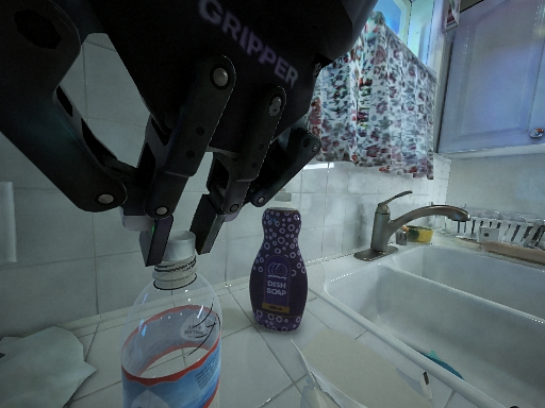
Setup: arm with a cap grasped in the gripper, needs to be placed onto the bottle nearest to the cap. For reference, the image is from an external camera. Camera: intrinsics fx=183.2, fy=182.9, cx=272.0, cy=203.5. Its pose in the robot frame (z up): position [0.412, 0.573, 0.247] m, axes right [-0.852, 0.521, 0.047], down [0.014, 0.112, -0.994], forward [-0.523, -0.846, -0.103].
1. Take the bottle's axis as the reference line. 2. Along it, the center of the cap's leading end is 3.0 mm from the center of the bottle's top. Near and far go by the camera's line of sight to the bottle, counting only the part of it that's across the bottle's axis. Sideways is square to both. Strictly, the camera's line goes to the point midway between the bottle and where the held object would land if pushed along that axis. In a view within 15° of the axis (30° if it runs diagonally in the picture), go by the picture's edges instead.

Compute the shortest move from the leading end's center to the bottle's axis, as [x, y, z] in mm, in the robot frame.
[-1.5, -3.4, 0.0]
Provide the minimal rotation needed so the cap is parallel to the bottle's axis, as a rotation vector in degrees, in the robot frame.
[3, 4, 0]
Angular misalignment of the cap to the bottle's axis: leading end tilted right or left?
Left
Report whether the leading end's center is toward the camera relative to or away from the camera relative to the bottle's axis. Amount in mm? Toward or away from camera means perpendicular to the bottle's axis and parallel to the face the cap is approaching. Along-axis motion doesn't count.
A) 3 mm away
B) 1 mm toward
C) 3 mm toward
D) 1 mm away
C
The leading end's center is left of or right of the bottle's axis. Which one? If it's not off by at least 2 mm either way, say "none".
none
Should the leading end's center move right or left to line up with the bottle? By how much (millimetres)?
Right, 1 mm
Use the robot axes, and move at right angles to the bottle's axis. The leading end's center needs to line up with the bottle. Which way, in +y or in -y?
-y
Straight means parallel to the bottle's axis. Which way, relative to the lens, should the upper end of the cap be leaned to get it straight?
Away from the lens
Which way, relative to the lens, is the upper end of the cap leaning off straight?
Toward the lens
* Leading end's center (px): (173, 253)
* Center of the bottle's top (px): (175, 255)
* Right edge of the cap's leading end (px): (194, 251)
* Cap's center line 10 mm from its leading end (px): (174, 238)
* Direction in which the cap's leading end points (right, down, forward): [-0.13, 0.98, 0.11]
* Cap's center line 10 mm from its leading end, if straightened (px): (173, 238)
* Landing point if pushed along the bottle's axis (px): (173, 257)
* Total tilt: 4.9 degrees
